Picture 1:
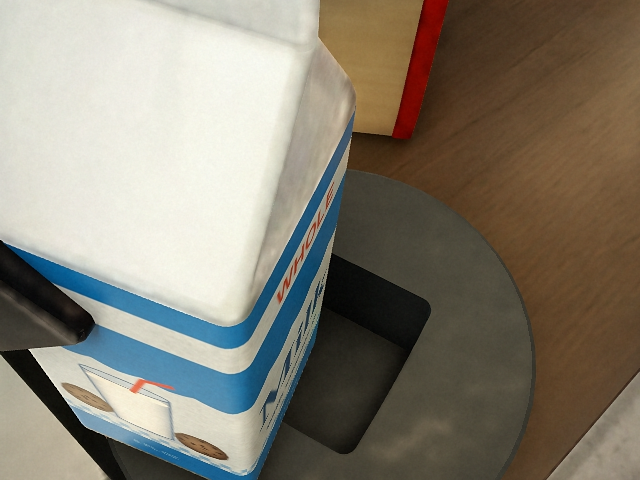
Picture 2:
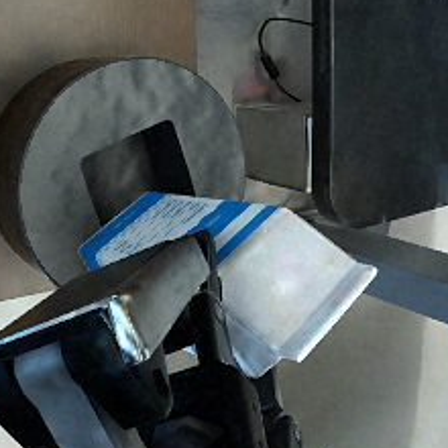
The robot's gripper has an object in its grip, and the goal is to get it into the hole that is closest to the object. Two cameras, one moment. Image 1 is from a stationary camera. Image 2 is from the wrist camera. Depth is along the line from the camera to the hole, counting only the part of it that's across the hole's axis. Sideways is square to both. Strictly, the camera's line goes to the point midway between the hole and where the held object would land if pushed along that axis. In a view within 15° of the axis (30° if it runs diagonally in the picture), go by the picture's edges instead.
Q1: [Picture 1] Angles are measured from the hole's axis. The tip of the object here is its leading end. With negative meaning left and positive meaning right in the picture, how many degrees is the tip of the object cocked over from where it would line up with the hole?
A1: -6°

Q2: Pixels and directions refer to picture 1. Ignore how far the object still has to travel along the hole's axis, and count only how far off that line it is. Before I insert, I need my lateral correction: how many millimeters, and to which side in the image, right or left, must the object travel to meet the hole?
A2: 26.6 mm, right

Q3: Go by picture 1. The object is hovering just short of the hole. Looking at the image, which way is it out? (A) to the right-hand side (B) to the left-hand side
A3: B

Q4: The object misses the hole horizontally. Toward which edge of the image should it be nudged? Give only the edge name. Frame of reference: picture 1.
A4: right

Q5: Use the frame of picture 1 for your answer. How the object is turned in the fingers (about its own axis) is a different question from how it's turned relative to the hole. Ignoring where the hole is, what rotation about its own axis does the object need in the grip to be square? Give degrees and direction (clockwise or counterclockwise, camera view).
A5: 2° counterclockwise

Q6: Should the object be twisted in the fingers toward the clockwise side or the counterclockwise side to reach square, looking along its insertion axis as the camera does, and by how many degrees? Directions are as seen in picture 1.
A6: the counterclockwise side, 2 degrees

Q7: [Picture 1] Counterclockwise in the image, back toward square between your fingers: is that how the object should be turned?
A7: Yes

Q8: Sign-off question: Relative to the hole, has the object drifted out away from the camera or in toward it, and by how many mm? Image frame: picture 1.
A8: In toward the camera, 5.4 mm

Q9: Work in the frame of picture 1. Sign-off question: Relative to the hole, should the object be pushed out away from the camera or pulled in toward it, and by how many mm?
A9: Out away from the camera, 5.4 mm

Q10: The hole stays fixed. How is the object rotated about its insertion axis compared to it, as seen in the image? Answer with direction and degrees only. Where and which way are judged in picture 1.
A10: counterclockwise 10 degrees
